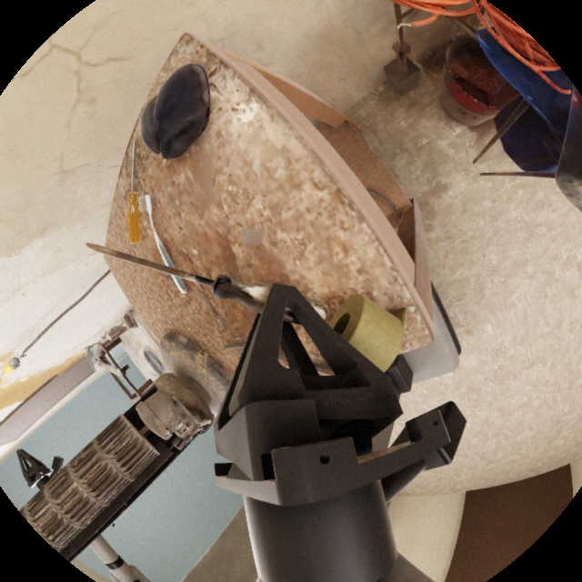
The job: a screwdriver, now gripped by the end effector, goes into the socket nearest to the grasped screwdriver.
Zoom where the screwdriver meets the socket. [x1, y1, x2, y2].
[200, 240, 370, 410]
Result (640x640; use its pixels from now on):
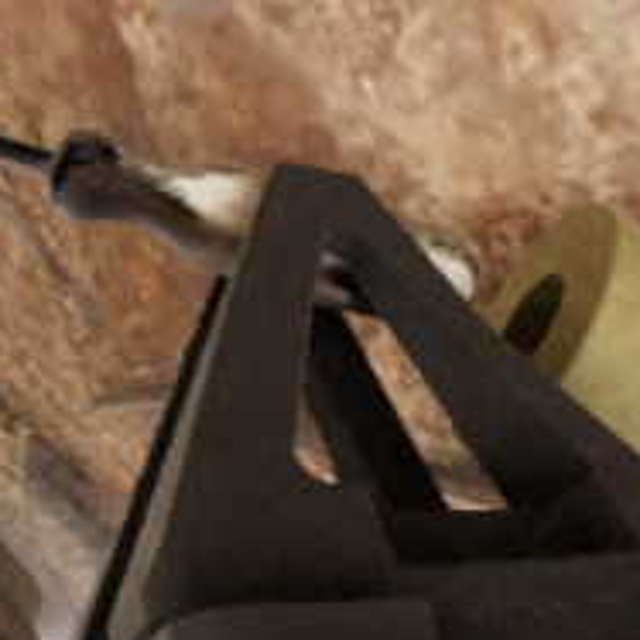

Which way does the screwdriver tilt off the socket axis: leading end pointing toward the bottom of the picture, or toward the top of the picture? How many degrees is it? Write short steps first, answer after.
Leading end at [465, 287]
50 mm back along its center line: [173, 203]
If it were straight, that would be at [202, 134]
The difference has a component of 72.6 px toward the bottom of the picture
At about 6.37 px/mm, that's 72.6 / 6.37 = 11.4 mm
Its rear end leans asin(11.4 / 50) = 13° that way, so its leading end points toward the top of the picture
Answer: 13° up

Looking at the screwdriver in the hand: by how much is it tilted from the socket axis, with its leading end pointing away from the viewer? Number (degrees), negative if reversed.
+8

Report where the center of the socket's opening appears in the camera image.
[528, 324]

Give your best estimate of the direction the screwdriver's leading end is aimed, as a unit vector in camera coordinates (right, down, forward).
[0.93, 0.28, 0.25]

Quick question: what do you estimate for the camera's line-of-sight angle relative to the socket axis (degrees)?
70

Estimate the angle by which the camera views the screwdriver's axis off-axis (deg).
67

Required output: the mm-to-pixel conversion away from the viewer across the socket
2.1

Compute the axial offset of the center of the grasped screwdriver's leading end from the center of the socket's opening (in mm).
11.4

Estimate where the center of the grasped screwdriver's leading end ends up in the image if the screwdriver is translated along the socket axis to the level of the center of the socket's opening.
[520, 319]
